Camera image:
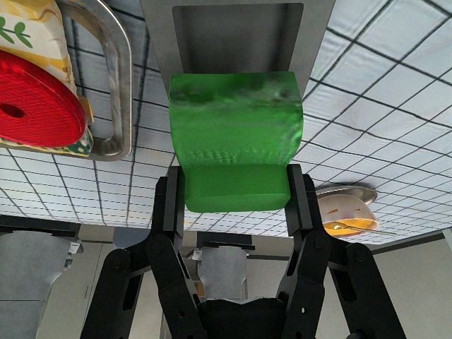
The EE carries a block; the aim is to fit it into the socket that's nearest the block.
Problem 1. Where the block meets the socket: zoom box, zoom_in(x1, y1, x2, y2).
zoom_in(90, 0, 370, 280)
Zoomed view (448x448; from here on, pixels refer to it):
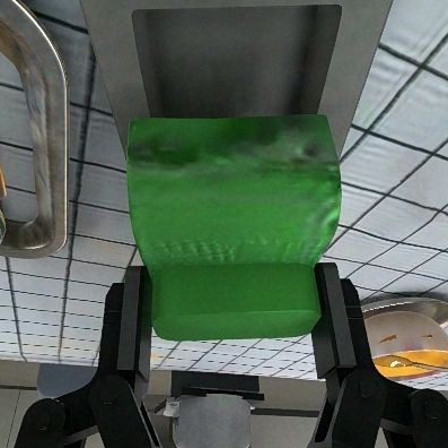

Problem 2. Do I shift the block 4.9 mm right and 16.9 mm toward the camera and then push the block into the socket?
No. Tilt the block's back end 2° toward the camera, pivoting on its leading end. Then make that move, and push it straight in.

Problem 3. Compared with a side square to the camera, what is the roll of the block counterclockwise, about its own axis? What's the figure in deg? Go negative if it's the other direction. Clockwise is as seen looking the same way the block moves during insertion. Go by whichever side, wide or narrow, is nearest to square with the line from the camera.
-4
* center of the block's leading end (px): [225, 181]
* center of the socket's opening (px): [234, 101]
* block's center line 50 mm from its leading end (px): [232, 297]
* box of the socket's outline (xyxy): [128, 3, 344, 167]
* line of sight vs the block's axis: 49°
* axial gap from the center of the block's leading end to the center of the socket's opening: 24.8 mm
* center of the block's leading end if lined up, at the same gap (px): [237, 146]
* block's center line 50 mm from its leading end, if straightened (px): [230, 295]
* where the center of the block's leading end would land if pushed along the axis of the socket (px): [224, 137]
